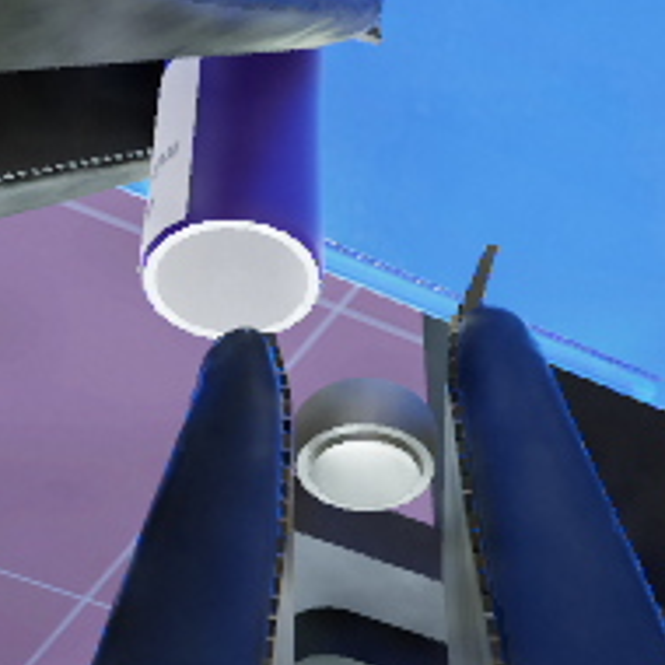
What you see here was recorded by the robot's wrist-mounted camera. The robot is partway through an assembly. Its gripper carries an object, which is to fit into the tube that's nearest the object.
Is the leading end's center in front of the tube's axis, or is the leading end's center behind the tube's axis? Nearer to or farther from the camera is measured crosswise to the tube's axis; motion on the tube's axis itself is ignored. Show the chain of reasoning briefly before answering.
Leading end at (364, 421), tube at (231, 280)
Gap along the axis ≈ 12.5 mm
Pushed straight in, it lands at (362, 248)
Its miss has a component of 35.7 px toward the viewer
Scale that way ≈ 9.78 px/mm
Offset = 35.7 / 9.78 = 3.7 mm
So: In front
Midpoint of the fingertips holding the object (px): (367, 386)
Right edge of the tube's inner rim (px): (309, 282)
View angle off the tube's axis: 52°
